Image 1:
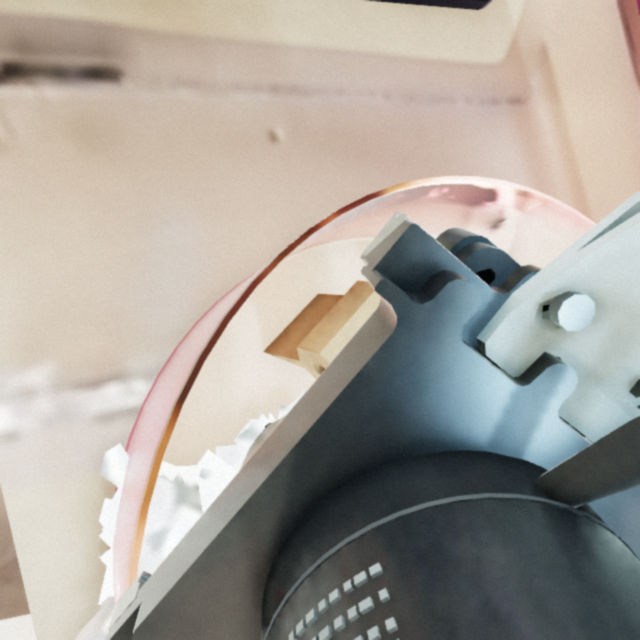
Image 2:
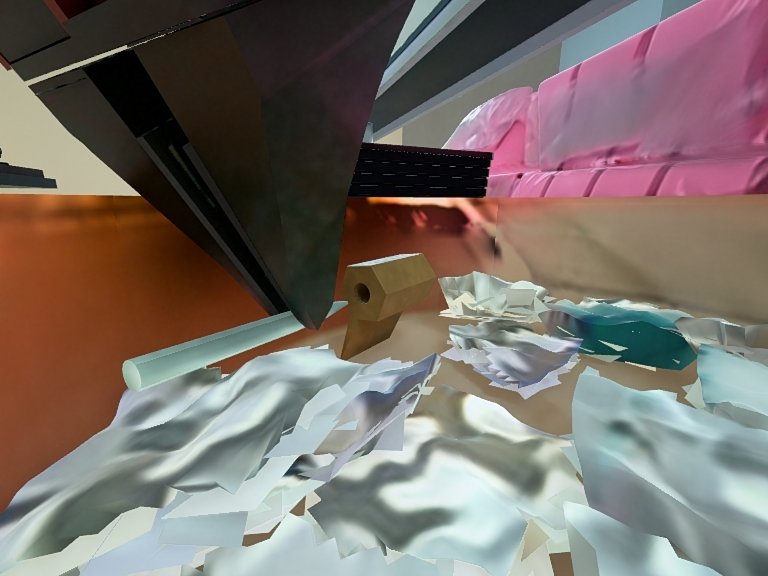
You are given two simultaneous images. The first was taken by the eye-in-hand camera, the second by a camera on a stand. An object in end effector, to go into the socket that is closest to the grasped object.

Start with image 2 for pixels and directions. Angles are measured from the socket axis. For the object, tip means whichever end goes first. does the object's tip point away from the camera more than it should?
yes

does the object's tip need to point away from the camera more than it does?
no

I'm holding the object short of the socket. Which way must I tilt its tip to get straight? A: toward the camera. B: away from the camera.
A

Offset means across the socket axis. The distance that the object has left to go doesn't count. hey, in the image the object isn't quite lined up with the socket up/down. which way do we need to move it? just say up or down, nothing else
up

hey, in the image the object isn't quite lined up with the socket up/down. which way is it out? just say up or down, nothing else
down

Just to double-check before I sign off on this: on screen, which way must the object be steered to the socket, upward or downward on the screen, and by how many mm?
Upward, 1.7 mm
